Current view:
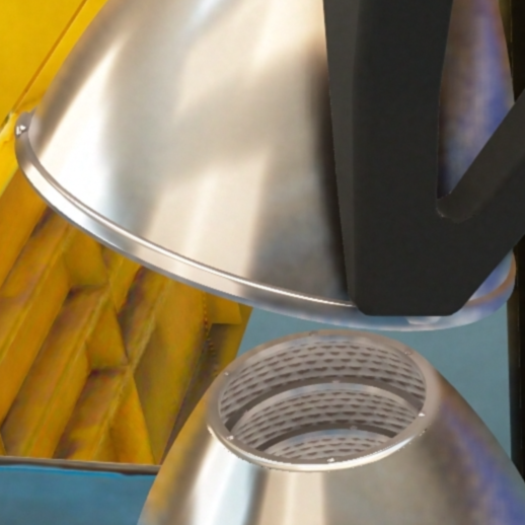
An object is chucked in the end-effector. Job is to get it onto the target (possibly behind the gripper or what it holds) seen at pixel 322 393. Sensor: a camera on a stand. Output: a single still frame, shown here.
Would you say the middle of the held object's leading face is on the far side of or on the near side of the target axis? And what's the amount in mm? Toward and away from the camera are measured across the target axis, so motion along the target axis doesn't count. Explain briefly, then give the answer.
Leading end at [270, 206], target at [322, 393]
Gap along the axis ≈ 20.8 mm
Pushed straight on, it lands at [283, 330]
Its miss has a component of 67.1 px to the far side
Scale that way ≈ 4.05 px/mm
Offset = 67.1 / 4.05 = 16.6 mm
=> 16.6 mm to the far side

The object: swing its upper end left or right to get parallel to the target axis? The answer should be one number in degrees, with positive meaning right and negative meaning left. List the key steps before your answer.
Leading end at [270, 206]
20 mm back along its center line: [311, 74]
If it were straight, that would be at [256, 76]
The difference has a component of 55.0 px right
At about 7.45 px/mm, that's 55.0 / 7.45 = 7.4 mm
Its upper end leans asin(7.4 / 20) = 22° that way, so its leading end points left
=> -22

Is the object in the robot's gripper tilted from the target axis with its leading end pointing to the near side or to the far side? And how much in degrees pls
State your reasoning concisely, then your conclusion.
If it were straight, the object would be seen about 61° from end-on
It's seen about 70° from end-on
Its upper end leans 70 - 61 = 9° to the far side, so its leading end points to the near side
=> 9° to the near side

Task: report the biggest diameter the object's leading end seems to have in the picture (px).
517

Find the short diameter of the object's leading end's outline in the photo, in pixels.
179

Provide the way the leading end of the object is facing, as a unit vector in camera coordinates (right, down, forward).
[-0.31, 0.91, 0.29]

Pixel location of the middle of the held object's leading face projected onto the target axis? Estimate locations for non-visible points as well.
[310, 264]

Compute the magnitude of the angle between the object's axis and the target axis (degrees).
23
